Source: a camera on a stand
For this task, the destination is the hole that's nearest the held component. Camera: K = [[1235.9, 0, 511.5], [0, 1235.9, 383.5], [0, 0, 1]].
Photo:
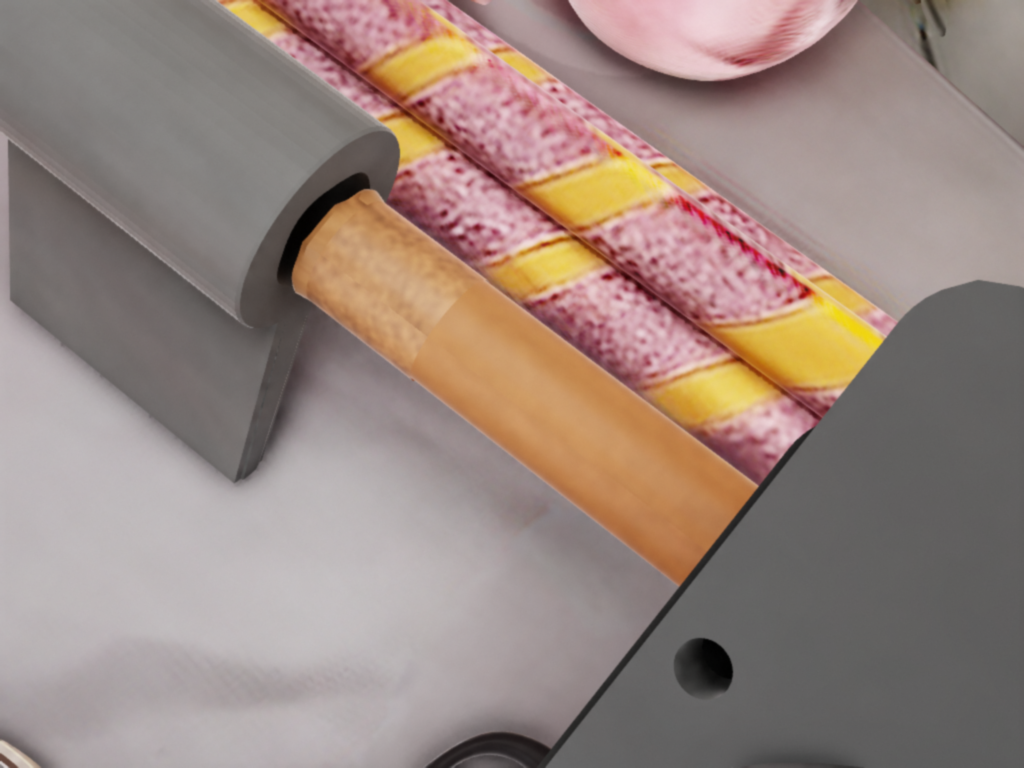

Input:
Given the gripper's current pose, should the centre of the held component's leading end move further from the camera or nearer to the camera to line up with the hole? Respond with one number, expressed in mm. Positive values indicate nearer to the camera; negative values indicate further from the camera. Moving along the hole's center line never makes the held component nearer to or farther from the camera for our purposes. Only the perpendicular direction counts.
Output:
2.3

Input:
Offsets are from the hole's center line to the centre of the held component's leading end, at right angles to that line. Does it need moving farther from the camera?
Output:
No.
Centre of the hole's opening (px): (323, 231)
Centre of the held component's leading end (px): (329, 238)
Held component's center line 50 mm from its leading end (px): (600, 445)
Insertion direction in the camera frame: [-0.78, -0.60, 0.15]
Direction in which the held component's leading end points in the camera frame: [-0.78, -0.60, 0.17]
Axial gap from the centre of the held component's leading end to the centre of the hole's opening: 0.6 mm
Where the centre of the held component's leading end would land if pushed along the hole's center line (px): (326, 236)
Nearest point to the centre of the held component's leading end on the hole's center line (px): (326, 234)
